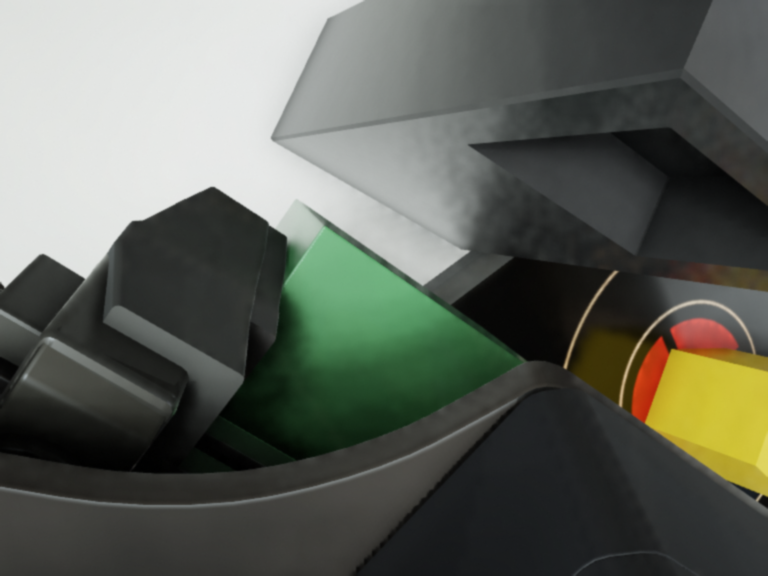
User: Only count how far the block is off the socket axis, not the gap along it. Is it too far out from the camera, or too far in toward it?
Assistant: Too far in toward the camera, 7.5 mm.
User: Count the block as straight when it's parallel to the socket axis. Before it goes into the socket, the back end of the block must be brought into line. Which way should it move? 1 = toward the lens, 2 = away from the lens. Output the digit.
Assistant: 1
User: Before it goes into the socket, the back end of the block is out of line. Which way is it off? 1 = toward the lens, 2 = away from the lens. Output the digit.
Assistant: 2
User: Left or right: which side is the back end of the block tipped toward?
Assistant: Left
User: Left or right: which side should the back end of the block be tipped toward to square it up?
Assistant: Right
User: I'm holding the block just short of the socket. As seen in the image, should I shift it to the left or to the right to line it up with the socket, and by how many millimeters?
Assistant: To the right, 24.3 mm
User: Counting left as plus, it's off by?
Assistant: 24.3 mm
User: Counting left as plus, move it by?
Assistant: -24.3 mm
